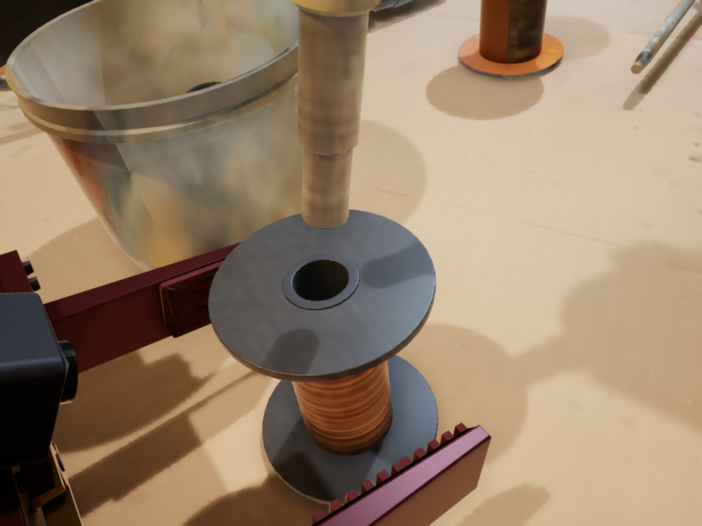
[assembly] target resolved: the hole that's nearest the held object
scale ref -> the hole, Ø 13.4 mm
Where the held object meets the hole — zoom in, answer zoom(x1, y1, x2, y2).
zoom(200, 130, 470, 400)
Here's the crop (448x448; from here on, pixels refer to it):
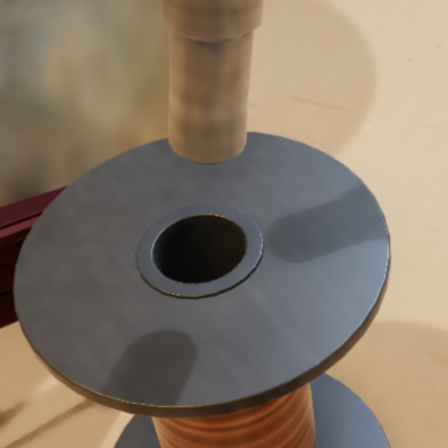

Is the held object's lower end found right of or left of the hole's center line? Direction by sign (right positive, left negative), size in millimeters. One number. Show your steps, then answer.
Bottom at [206, 146], hole at [199, 247]
Gap along the axis ≈ 20.8 mm
Pushed straight in, it lands at [227, 256]
Its miss has a component of 25.8 px right
Scale that way ≈ 6.9 px/mm
Offset = 25.8 / 6.9 = 3.7 mm
Answer: +3.7

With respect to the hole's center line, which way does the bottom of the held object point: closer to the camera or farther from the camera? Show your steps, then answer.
If it were straight, the held object would be seen about 51° from end-on
It's seen about 55° from end-on
Its rear end leans 55 - 51 = 4° farther from the camera, so its bottom points closer to the camera
Answer: closer

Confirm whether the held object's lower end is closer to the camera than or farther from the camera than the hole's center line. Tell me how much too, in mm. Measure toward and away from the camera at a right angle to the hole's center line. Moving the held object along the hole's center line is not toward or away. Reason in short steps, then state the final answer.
Bottom at [206, 146], hole at [199, 247]
Gap along the axis ≈ 20.8 mm
Pushed straight in, it lands at [227, 256]
Its miss has a component of 13.8 px closer to the camera
Scale that way ≈ 4.92 px/mm
Offset = 13.8 / 4.92 = 2.8 mm
Answer: closer, 2.8 mm
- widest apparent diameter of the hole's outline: 94 px
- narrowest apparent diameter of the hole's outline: 66 px
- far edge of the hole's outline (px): [193, 216]
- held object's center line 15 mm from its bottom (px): [211, 44]
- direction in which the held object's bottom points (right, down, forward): [-0.06, 0.77, 0.63]
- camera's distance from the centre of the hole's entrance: 14.5 cm
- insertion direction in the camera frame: [0.11, 0.71, 0.70]
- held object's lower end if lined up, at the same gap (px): [176, 138]
